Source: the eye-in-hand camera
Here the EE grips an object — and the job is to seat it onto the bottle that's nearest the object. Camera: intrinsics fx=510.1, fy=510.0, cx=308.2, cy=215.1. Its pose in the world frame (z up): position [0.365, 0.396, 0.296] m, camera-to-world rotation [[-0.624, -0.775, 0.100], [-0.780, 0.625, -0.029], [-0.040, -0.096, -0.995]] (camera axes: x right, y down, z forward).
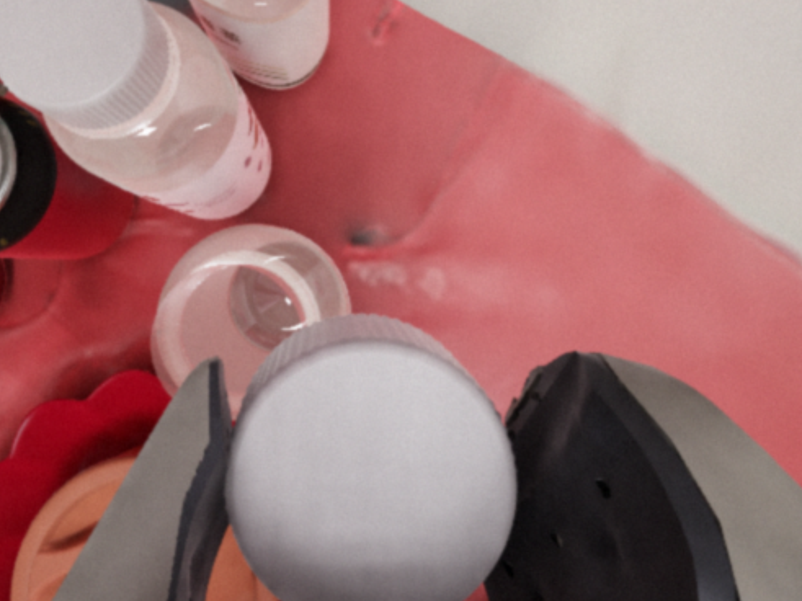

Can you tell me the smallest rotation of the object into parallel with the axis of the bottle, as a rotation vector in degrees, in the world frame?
[2, 5, 0]
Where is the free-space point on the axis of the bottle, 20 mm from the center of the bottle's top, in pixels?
(223, 343)
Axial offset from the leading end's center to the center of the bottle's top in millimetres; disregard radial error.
Hard to tell when looking along the axis: roughly 37 to 53 mm. A look from the side would settle it.
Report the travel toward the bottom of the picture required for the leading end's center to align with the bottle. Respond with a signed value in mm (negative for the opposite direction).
-11.4
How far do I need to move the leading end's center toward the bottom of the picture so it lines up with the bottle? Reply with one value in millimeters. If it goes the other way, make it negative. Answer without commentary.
-11.4
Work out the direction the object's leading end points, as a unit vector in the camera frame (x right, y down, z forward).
[0.01, 0.01, 1.00]
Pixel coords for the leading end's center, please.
(360, 435)
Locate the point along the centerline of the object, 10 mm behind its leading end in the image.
(365, 463)
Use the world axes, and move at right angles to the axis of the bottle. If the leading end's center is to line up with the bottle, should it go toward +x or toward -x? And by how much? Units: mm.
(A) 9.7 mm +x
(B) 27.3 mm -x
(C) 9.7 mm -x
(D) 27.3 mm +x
D
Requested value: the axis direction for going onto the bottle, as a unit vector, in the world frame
[0.00, 0.00, -1.00]
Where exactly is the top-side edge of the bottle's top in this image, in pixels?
(239, 253)
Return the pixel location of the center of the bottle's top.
(238, 332)
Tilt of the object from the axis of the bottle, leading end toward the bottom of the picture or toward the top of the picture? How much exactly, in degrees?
5° up
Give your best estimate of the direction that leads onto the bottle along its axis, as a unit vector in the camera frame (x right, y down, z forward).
[0.04, 0.10, 0.99]
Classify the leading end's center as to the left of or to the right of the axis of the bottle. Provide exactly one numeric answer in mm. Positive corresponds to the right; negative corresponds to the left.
29.4
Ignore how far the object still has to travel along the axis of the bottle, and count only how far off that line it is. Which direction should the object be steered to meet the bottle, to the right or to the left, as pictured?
It should be steered to the left.
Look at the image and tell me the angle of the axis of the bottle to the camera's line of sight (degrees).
12
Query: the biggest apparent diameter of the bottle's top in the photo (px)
160
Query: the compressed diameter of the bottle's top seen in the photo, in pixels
154
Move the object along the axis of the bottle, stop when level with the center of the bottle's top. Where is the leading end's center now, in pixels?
(349, 377)
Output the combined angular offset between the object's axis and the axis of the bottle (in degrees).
5
